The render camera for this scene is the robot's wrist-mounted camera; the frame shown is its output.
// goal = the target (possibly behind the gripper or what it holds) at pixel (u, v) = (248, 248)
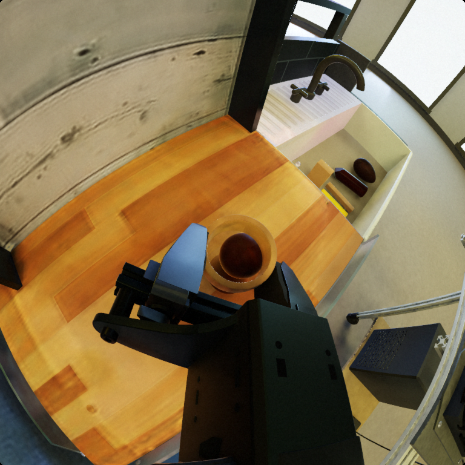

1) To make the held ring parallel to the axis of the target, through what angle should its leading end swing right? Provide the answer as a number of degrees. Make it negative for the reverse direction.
0
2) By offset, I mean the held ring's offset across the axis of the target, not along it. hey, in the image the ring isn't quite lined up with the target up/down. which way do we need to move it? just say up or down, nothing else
up
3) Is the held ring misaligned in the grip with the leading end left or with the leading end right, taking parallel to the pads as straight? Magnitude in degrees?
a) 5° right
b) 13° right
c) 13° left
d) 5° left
b
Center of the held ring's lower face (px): (234, 257)
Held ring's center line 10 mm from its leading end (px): (237, 252)
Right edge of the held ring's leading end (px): (268, 259)
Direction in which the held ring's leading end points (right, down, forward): [-0.17, 0.36, 0.92]
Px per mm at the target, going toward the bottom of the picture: 1.6
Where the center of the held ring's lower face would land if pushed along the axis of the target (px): (233, 259)
